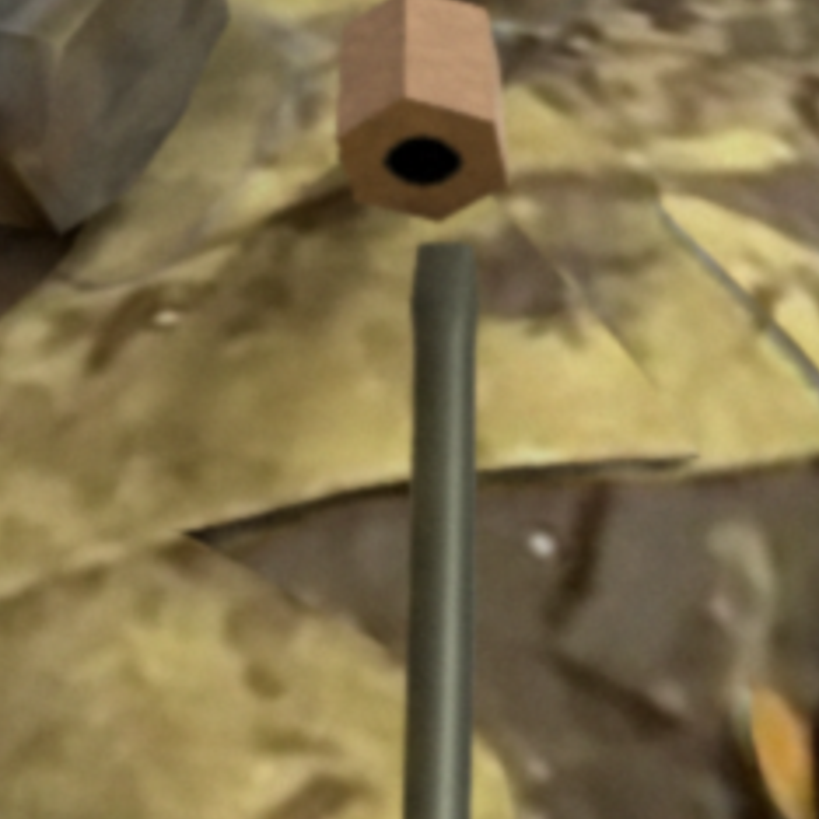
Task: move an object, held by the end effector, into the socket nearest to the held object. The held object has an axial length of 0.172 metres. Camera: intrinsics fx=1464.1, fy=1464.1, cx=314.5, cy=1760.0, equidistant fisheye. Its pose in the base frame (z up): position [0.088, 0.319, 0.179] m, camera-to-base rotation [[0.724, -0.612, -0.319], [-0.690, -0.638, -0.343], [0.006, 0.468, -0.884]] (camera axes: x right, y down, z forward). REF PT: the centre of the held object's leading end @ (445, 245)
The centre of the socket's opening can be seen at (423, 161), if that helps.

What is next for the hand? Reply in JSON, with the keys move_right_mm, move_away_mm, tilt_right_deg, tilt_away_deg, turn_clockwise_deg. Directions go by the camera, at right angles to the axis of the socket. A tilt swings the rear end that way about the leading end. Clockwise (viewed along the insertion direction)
{"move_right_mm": -1.8, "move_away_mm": 3.7, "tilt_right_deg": 1, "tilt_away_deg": -11, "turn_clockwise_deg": 0}
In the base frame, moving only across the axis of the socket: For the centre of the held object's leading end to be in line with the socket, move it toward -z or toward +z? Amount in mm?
3.5 mm -z
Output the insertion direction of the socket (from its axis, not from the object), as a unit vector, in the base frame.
[0.65, 0.63, -0.43]
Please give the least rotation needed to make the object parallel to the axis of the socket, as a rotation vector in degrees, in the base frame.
[-8, 8, 0]
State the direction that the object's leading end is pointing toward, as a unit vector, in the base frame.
[0.70, 0.68, -0.25]
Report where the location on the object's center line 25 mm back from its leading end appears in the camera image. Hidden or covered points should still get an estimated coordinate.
(443, 451)
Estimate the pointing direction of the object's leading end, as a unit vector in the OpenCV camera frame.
[0.04, -0.97, -0.24]
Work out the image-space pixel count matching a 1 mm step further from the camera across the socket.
7.8
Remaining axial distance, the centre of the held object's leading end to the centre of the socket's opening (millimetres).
22.5 mm
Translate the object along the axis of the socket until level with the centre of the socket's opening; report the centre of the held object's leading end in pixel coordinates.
(442, 132)
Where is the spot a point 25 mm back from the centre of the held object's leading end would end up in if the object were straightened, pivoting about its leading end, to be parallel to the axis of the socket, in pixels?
(447, 411)
